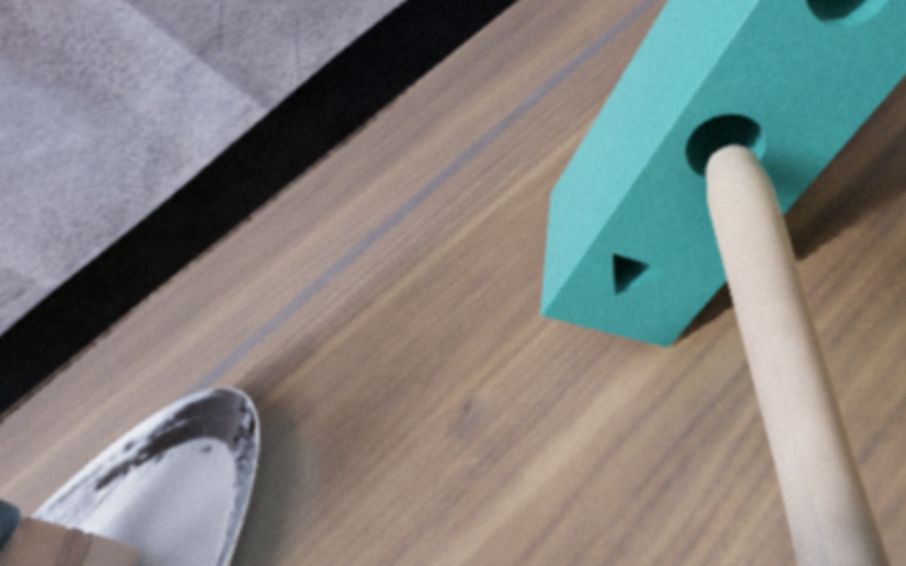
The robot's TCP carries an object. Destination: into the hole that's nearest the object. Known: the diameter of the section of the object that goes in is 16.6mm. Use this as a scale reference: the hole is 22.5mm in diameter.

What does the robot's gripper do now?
It's lined up and straight, so slide it straight in.
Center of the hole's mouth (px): [726, 148]
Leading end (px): [731, 161]
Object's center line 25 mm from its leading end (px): [749, 225]
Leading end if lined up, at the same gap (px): [730, 161]
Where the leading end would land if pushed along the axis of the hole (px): [726, 148]
